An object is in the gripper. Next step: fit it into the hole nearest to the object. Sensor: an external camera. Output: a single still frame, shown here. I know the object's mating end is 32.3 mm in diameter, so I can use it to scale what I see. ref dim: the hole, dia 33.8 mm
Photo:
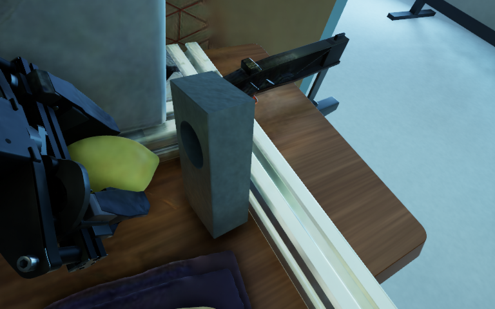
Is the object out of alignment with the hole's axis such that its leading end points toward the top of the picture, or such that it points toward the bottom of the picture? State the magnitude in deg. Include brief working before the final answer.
Leading end at (158, 159)
30 mm back along its center line: (108, 171)
If it were straight, that would be at (108, 176)
The difference has a component of 4.5 px toward the top of the picture
At about 1.78 px/mm, that's 4.5 / 1.78 = 2.5 mm
Its back end leans asin(2.5 / 30) = 5° that way, so its leading end points toward the bottom of the picture
Answer: 5° down

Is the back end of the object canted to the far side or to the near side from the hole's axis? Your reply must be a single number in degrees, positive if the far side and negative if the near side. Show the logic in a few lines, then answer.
If it were straight, the object would be seen about 78° from end-on
It's seen about 67° from end-on
Its back end leans 78 - 67 = 11° to the near side, so its leading end points to the far side
Answer: -11
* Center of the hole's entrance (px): (191, 145)
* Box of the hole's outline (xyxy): [180, 120, 203, 169]
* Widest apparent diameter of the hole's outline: 51 px
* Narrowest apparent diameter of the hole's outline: 16 px
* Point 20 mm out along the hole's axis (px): (162, 155)
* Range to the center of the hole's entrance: 19.3 cm
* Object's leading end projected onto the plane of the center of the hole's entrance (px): (192, 147)
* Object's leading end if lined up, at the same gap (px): (157, 156)
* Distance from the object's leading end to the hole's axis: 1.8 mm
